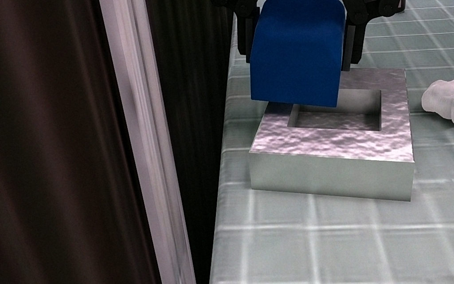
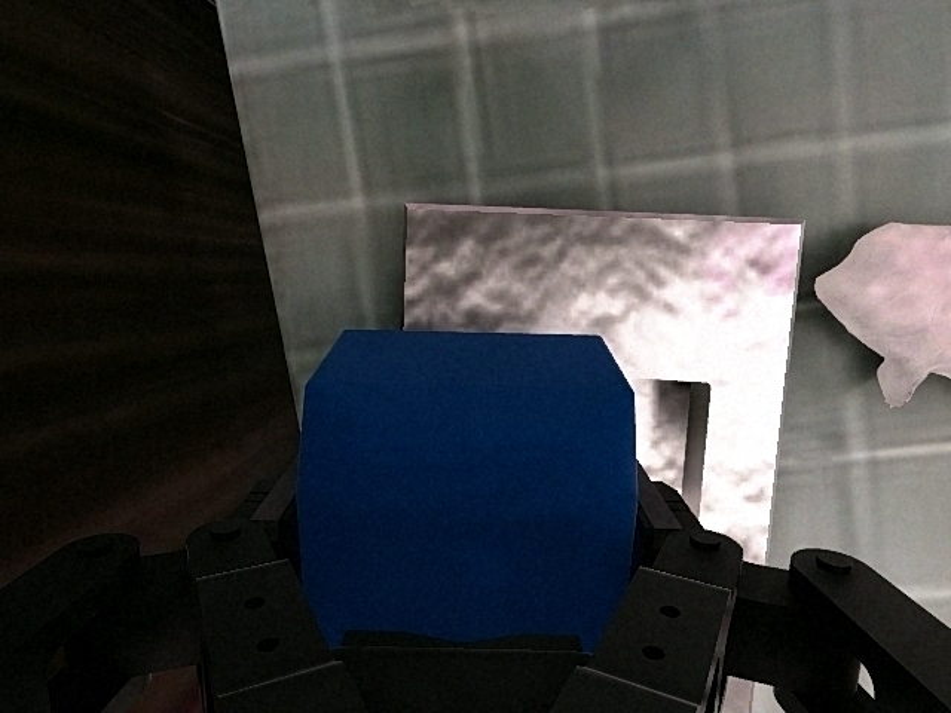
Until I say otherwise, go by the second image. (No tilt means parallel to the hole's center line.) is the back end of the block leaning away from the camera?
yes
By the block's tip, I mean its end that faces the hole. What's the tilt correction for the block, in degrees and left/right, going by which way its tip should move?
4.5° right
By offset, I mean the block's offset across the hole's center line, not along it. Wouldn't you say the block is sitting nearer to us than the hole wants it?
Yes
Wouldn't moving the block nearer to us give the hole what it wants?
No
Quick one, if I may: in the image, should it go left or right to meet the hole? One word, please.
right
